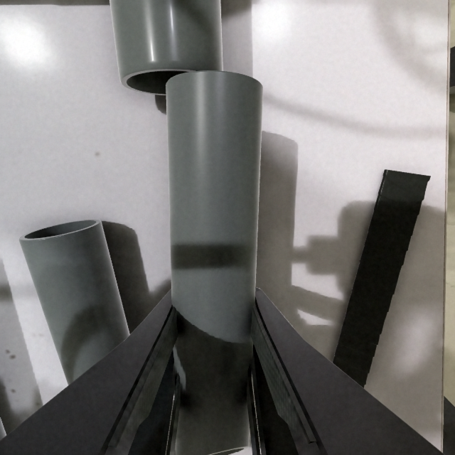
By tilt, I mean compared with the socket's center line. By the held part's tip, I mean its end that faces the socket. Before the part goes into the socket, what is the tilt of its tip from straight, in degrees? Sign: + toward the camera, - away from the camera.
-3°
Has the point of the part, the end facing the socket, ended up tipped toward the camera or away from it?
Away from it
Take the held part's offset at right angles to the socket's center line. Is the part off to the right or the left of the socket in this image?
The right
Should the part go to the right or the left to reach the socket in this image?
The left
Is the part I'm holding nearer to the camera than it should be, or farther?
It's nearer than it should be.
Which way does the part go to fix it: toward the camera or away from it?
Away from the camera, 15.2 mm.
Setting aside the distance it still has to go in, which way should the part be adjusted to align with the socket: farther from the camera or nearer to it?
Farther
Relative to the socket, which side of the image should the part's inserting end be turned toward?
Left
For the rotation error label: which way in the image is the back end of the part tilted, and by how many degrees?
Left, 3°
